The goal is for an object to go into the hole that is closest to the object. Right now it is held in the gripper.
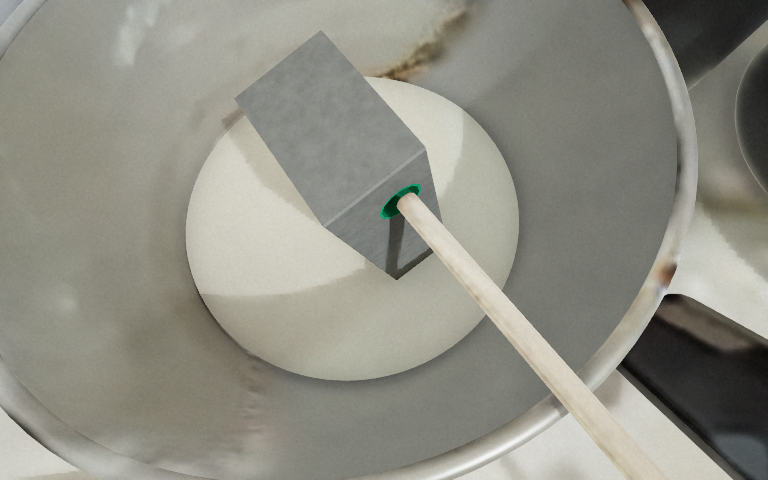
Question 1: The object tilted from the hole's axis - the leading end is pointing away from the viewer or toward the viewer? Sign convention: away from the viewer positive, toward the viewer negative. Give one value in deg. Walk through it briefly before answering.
If it were straight, the object would be seen about 69° from end-on
It's seen about 64° from end-on
Its back end leans 69 - 64 = 5° toward the viewer, so its leading end points away from the viewer
=> 5
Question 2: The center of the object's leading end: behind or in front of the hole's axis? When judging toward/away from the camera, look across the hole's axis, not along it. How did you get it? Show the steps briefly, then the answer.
Leading end at (404, 199), hole at (400, 202)
Gap along the axis ≈ 1.6 mm
Pushed straight in, it lands at (400, 194)
Its miss has a component of 6.2 px toward the viewer
Scale that way ≈ 1.61 px/mm
Offset = 6.2 / 1.61 = 3.9 mm
=> In front
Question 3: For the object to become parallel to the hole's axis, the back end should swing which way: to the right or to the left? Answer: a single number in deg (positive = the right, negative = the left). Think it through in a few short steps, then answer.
Leading end at (404, 199)
50 mm back along its center line: (574, 396)
If it were straight, that would be at (565, 397)
The difference has a component of 7.5 px to the right
At about 5.68 px/mm, that's 7.5 / 5.68 = 1.3 mm
Its back end leans asin(1.3 / 50) = 1° that way, so its leading end points to the left
=> -1
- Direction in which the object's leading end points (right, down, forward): [-0.57, -0.72, 0.39]
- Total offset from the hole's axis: 4.0 mm
